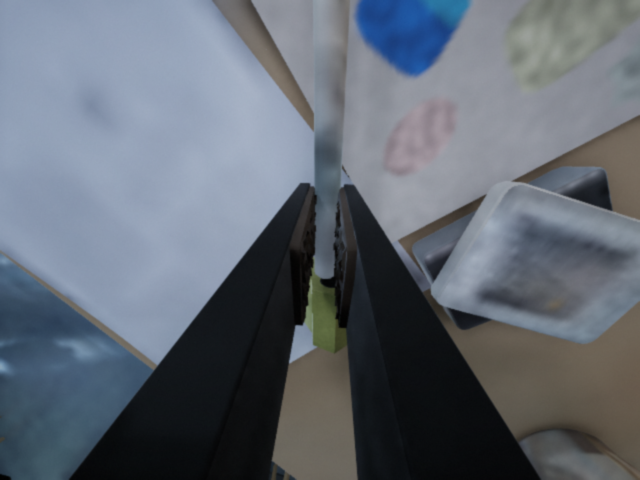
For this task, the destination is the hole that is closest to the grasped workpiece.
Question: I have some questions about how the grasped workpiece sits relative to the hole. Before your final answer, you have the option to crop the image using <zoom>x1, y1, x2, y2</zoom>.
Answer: <zoom>250, 170, 370, 290</zoom>
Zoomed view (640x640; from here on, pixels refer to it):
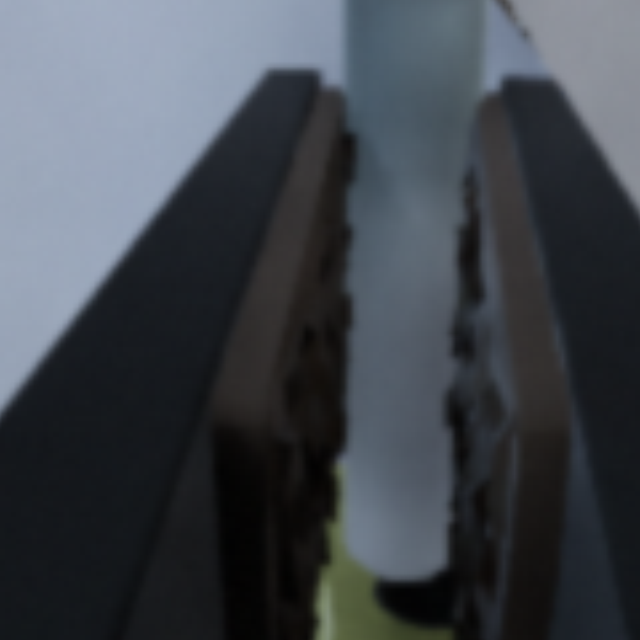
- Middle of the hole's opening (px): (440, 589)
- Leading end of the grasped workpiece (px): (403, 561)
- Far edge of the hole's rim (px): (439, 556)
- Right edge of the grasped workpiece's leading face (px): (456, 563)
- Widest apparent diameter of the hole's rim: 123 px
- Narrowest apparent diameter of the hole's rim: 69 px
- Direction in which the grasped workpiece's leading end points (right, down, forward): [-0.01, 0.92, 0.39]
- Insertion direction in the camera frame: [0.00, 0.93, 0.37]
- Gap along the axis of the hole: 3 mm
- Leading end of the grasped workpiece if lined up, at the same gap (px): (440, 562)
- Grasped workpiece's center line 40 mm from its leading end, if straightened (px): (409, 87)
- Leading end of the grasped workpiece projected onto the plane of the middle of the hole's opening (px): (402, 588)
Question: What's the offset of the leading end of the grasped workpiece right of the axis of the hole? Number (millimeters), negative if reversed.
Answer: -3
